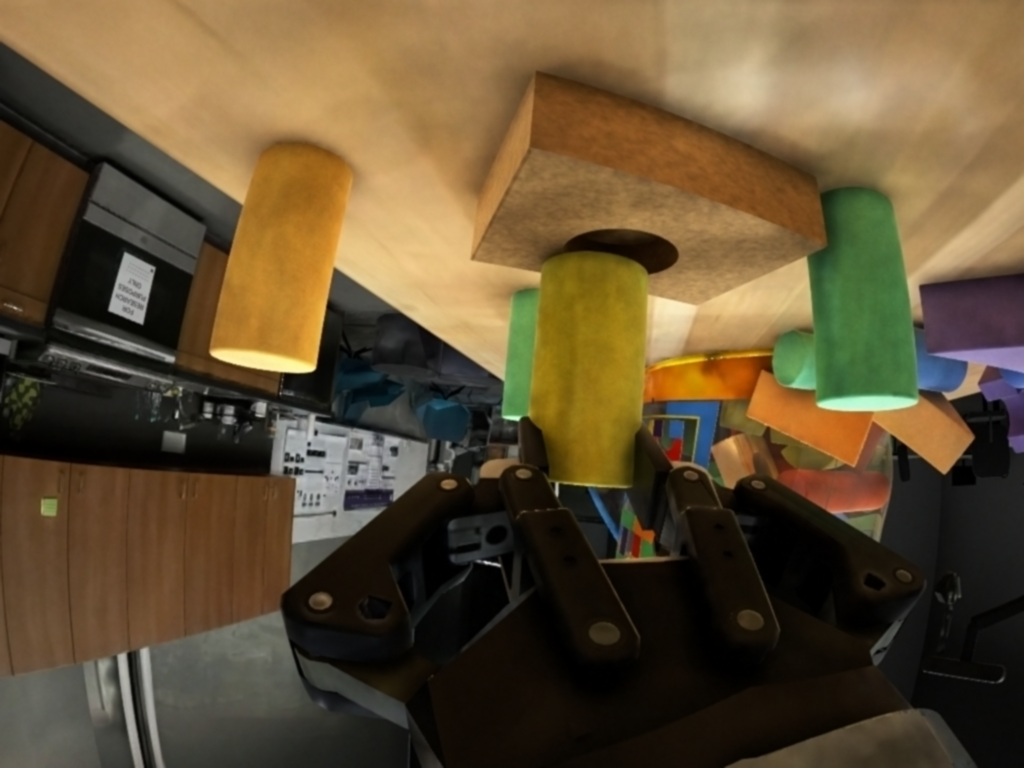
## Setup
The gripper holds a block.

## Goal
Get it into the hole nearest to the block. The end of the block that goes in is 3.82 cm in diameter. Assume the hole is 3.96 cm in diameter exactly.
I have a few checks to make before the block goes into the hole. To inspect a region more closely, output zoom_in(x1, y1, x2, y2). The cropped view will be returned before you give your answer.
zoom_in(360, 120, 740, 500)
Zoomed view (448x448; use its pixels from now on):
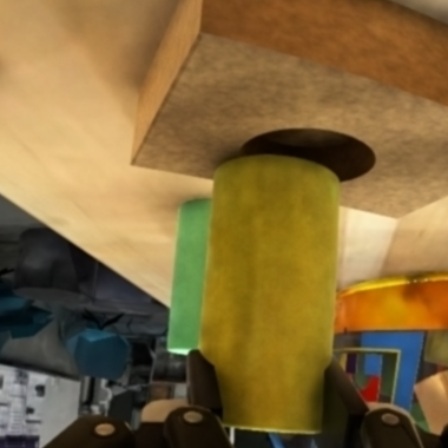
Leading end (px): [277, 178]
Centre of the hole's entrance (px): [307, 159]
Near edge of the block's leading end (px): [276, 153]
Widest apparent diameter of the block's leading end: 125 px
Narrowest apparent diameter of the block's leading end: 45 px
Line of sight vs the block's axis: 69 deg
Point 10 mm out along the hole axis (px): [306, 191]
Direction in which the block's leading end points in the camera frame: [0.10, -0.99, 0.13]
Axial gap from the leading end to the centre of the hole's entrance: 2.4 mm
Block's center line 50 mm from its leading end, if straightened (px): [268, 343]
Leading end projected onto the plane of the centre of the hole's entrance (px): [277, 171]
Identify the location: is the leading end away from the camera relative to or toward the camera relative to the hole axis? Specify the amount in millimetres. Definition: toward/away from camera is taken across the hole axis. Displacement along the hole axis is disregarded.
Away, 9.8 mm
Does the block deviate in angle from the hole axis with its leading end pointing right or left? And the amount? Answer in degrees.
Right, 1 deg
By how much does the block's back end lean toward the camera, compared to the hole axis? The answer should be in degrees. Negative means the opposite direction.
-1
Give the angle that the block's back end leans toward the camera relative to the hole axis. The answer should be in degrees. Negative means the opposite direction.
-1
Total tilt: 2 deg
